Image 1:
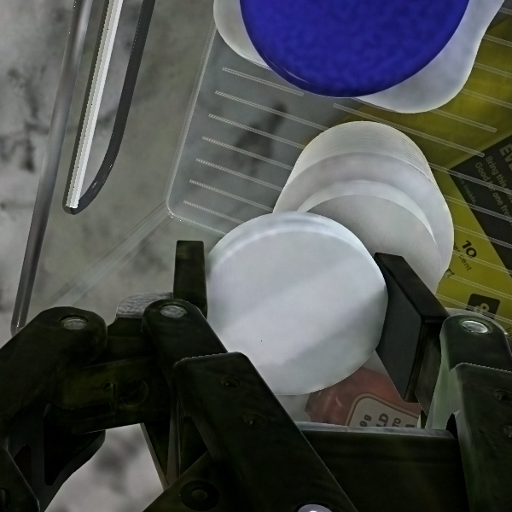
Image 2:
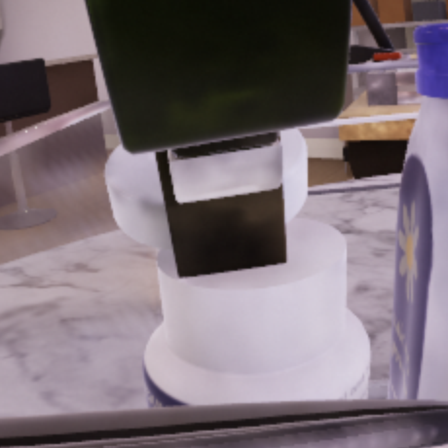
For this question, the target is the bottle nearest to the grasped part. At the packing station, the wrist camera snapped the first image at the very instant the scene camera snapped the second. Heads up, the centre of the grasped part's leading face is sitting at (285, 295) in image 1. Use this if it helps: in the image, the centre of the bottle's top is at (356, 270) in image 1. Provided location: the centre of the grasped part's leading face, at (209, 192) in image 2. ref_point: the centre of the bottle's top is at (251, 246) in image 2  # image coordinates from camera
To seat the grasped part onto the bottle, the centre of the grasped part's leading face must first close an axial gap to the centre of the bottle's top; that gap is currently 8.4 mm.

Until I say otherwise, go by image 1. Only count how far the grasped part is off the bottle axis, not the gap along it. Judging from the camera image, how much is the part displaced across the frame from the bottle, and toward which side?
16.8 mm toward the left

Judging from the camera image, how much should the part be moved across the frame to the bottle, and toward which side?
16.8 mm toward the right

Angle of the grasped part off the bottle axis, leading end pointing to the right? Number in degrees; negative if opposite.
-15

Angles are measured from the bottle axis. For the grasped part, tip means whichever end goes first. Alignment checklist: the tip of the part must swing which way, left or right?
right

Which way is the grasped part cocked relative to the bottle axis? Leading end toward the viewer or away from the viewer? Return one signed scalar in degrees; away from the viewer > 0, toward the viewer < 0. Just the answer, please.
-3

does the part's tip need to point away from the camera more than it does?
yes

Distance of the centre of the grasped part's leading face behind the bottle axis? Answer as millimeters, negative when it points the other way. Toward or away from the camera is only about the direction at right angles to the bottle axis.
6.7
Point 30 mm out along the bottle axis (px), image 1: (355, 319)
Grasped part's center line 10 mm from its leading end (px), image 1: (291, 314)
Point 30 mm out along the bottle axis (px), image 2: (238, 106)
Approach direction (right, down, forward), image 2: [0.14, 0.97, 0.19]
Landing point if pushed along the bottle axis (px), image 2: (213, 225)
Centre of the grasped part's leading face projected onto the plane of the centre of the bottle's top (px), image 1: (289, 283)
